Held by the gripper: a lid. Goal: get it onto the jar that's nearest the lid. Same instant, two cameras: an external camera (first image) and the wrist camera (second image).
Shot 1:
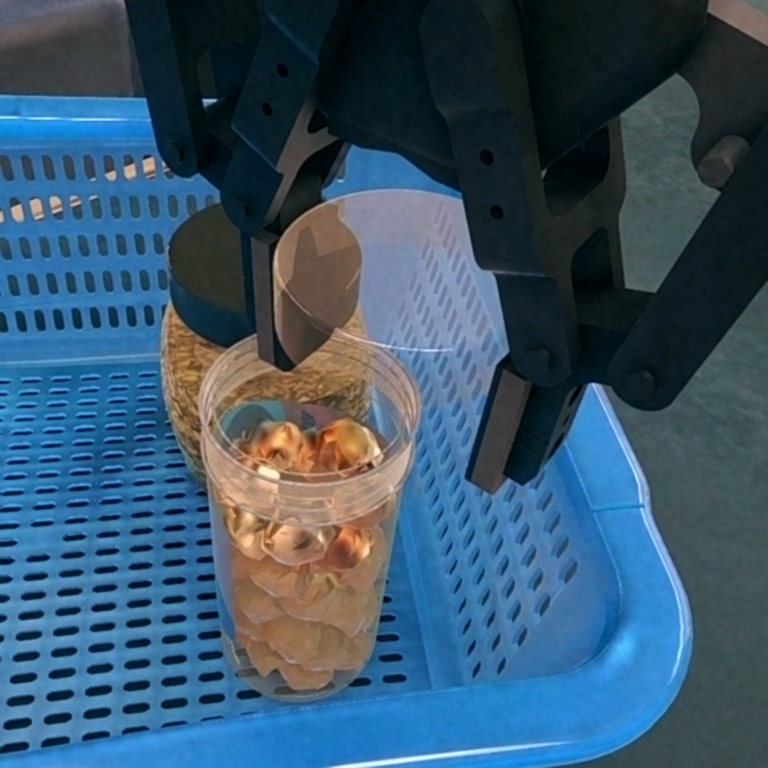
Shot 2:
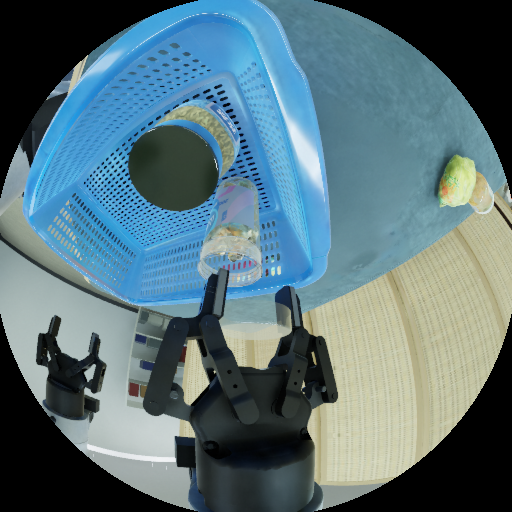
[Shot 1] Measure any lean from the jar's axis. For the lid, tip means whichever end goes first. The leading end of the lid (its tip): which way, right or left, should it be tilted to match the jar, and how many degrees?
Left, 2°

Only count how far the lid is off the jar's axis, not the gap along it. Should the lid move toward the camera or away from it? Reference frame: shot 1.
away

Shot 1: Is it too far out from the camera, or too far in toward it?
Too far in toward the camera, 7 mm.

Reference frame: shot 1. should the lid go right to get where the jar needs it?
no

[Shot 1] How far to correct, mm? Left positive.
19 mm
